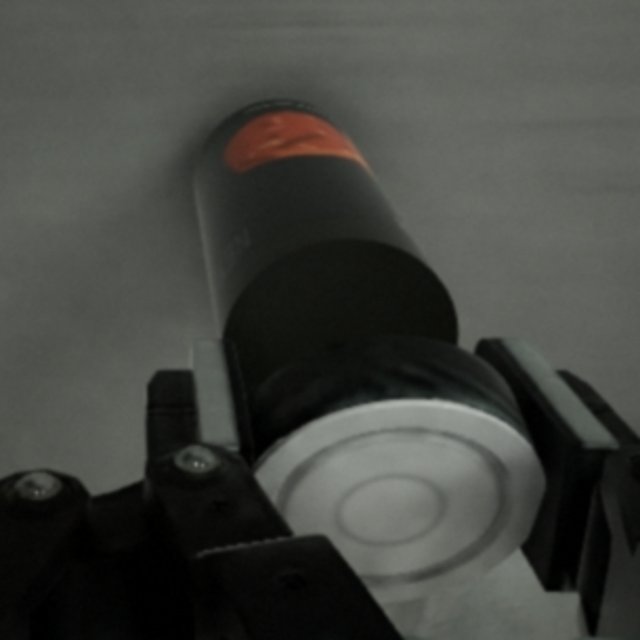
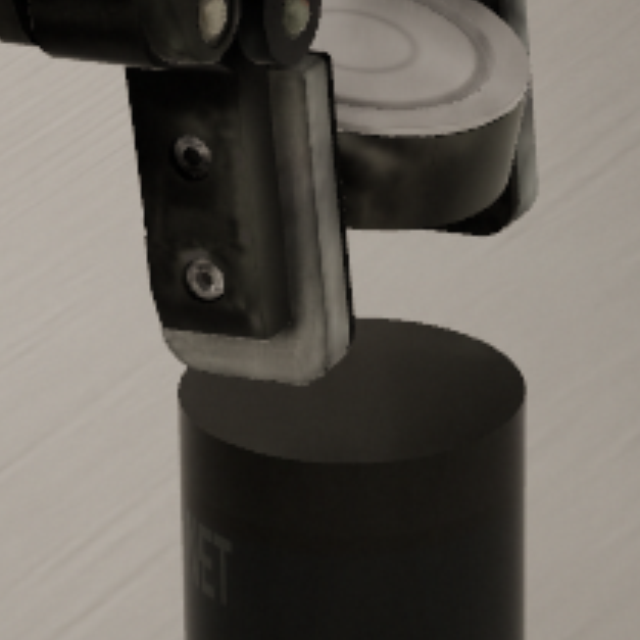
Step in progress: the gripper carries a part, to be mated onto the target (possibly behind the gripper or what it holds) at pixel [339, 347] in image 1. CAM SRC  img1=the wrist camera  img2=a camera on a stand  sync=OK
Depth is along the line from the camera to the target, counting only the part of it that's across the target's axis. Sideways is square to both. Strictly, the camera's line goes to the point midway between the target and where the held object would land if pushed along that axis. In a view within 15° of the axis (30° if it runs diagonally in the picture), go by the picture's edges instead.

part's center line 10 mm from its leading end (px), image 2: (349, 61)
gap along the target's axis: 31.0 mm
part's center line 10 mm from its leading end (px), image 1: (386, 495)
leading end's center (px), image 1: (372, 442)
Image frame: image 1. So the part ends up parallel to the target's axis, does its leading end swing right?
no
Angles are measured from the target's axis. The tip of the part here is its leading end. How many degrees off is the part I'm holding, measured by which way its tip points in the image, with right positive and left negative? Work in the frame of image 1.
5°
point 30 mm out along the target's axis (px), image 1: (377, 446)
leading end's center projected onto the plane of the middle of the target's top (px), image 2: (337, 388)
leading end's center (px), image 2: (334, 139)
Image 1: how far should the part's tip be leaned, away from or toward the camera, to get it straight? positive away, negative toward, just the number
+11°
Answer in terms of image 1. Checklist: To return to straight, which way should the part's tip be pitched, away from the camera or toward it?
The tip should be pitched 11° away from the camera.
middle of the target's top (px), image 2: (351, 388)
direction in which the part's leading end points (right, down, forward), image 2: [-0.15, 0.84, 0.53]
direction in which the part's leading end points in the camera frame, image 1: [0.02, -0.61, 0.79]
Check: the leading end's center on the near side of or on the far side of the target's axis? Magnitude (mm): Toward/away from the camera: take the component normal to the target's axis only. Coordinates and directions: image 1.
near side, 1.6 mm
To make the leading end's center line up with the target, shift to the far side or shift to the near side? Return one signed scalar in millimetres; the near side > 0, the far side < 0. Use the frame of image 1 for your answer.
-1.6
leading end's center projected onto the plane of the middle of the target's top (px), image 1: (334, 340)
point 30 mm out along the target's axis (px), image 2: (348, 146)
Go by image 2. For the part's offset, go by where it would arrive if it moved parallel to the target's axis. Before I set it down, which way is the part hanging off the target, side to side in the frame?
Left
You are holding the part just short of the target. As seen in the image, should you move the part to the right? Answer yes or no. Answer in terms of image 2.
Yes
